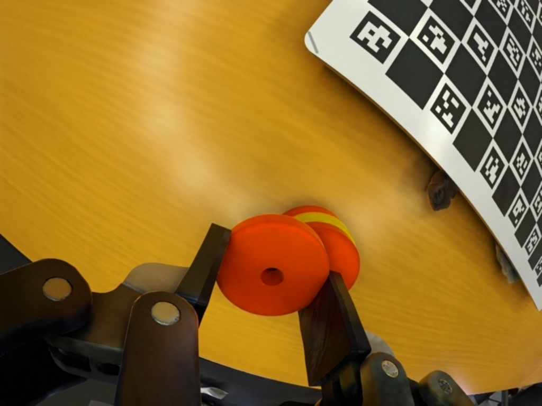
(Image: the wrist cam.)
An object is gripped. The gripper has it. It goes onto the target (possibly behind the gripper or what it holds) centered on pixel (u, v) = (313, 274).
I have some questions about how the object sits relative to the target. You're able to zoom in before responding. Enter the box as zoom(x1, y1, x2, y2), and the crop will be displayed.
zoom(140, 86, 460, 406)
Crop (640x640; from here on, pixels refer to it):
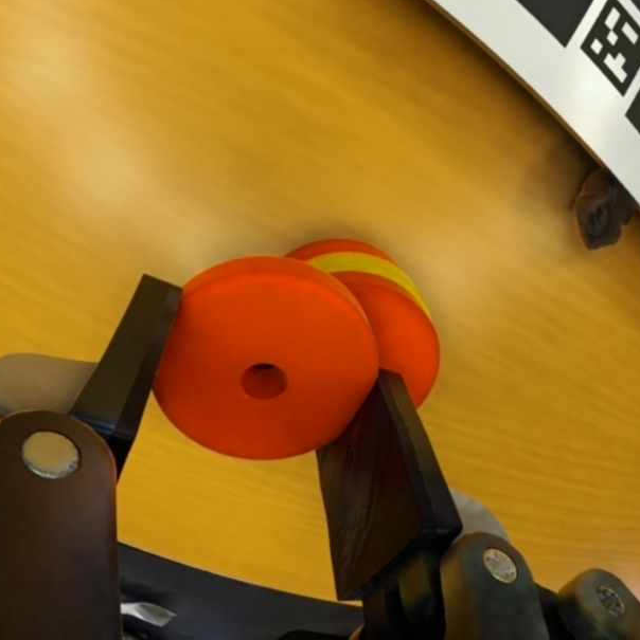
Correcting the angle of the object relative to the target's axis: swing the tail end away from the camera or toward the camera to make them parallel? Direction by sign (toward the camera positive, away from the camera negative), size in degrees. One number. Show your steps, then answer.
If it were straight, the object would be seen about 34° from end-on
It's seen about 33° from end-on
Its tail end leans 34 - 33 = 1° toward the camera, so its leading end points away from the camera
Final answer: -1
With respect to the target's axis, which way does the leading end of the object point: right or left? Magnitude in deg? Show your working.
Leading end at (263, 351)
10 mm back along its center line: (263, 385)
If it were straight, that would be at (263, 386)
The difference has a component of 0.3 px right
At about 6.26 px/mm, that's 0.3 / 6.26 = 0.0 mm
Its tail end leans asin(0.0 / 10) = 0° that way
Final answer: 0 degrees
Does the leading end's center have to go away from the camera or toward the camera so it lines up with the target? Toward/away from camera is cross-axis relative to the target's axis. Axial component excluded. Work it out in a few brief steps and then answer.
Leading end at (263, 351), target at (347, 377)
Gap along the axis ≈ 2.7 mm
Pushed straight on, it lands at (262, 343)
Its miss has a component of 46.0 px toward the camera
Scale that way ≈ 4.37 px/mm
Offset = 46.0 / 4.37 = 10.5 mm
Final answer: away
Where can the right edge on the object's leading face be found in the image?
(369, 335)
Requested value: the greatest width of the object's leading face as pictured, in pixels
213
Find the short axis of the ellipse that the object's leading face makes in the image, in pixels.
178
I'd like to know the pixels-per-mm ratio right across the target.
5.2
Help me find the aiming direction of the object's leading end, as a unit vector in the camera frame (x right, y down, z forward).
[-0.01, -0.34, 0.94]
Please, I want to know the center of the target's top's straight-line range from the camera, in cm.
10.0 cm
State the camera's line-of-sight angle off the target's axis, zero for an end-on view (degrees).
38
